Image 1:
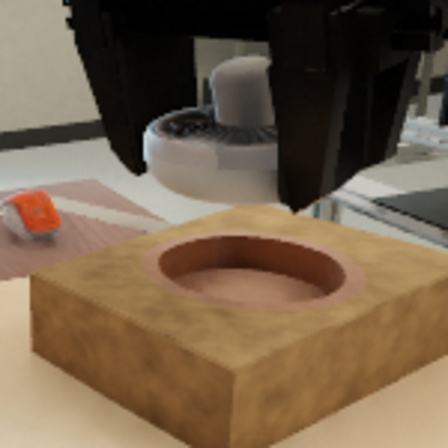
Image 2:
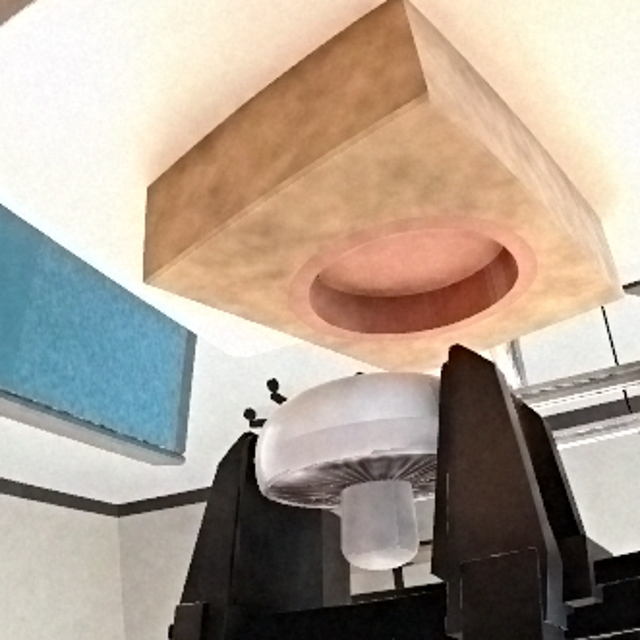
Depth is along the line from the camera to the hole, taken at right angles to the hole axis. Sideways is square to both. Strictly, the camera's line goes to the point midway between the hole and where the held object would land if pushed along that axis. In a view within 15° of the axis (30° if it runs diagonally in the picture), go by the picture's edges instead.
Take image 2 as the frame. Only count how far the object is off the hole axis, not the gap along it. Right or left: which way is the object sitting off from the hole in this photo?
left
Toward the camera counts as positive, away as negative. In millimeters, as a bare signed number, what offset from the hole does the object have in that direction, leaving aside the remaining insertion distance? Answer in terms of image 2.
8
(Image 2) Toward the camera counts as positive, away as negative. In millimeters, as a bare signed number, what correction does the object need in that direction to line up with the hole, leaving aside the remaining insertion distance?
-8
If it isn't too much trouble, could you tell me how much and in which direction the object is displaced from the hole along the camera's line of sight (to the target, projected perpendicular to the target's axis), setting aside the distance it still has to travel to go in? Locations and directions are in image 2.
8 mm toward the camera
